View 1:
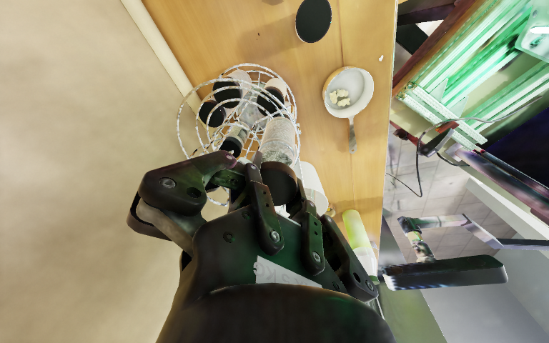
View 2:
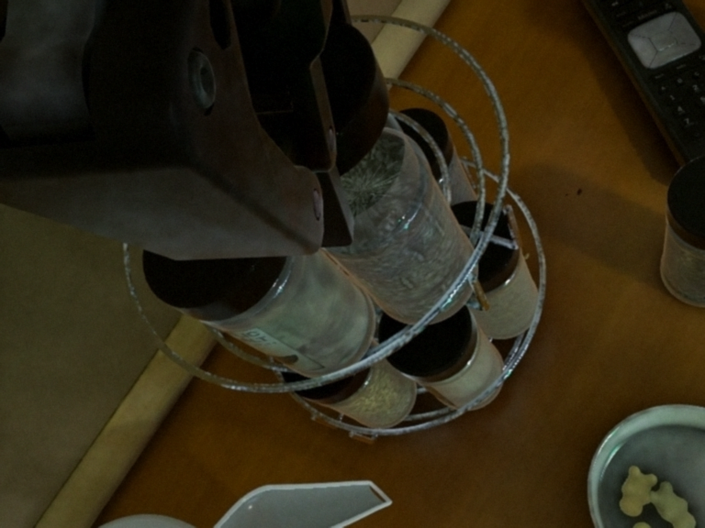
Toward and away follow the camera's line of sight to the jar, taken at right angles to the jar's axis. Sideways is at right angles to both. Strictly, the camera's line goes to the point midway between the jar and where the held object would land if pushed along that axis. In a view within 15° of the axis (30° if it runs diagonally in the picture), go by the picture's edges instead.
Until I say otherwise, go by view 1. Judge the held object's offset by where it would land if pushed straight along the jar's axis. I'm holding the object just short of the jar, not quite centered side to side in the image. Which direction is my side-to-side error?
Rightward.
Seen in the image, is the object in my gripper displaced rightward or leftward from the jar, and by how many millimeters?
Rightward, 1.0 mm
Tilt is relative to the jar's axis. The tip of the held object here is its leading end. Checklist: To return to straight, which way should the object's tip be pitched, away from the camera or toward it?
The tip should be pitched 4.6° toward the camera.
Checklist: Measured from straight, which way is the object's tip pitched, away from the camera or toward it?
The tip is pitched 4.6° away from the camera.
